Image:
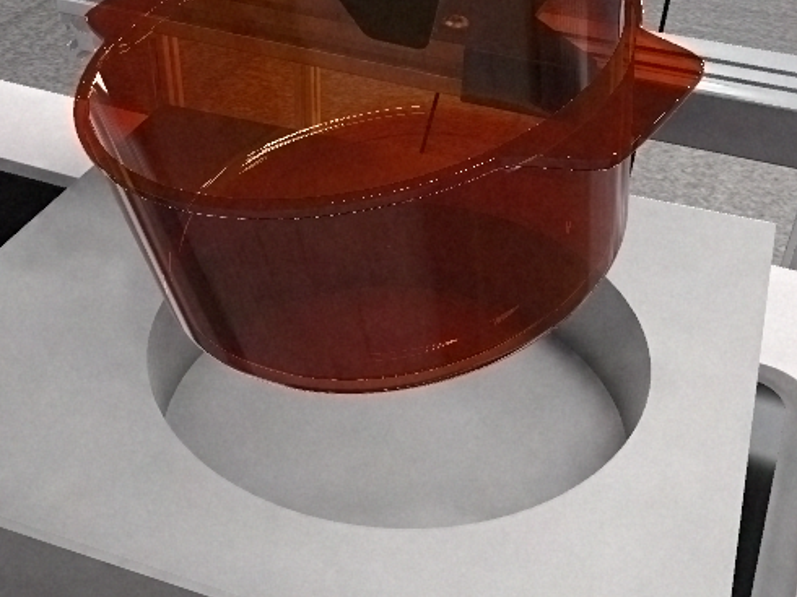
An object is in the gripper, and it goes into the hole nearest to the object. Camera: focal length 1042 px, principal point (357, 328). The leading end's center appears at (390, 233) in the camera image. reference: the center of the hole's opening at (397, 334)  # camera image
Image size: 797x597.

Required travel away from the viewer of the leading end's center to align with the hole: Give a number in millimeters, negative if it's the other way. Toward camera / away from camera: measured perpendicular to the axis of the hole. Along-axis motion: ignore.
-17.3

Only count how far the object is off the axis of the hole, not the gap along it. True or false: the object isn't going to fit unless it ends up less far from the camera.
True

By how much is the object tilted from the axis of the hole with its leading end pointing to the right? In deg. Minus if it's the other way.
11

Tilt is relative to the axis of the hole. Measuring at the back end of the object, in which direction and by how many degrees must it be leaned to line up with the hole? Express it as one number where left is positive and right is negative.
-11°

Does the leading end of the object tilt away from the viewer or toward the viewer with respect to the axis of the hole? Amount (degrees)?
Away, 4°
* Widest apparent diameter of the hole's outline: 503 px
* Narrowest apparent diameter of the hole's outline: 326 px
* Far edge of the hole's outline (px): (402, 201)
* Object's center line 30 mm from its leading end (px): (358, 83)
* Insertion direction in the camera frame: [-0.01, 0.77, 0.63]
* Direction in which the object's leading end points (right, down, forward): [0.19, 0.72, 0.67]
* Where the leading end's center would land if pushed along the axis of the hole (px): (389, 272)
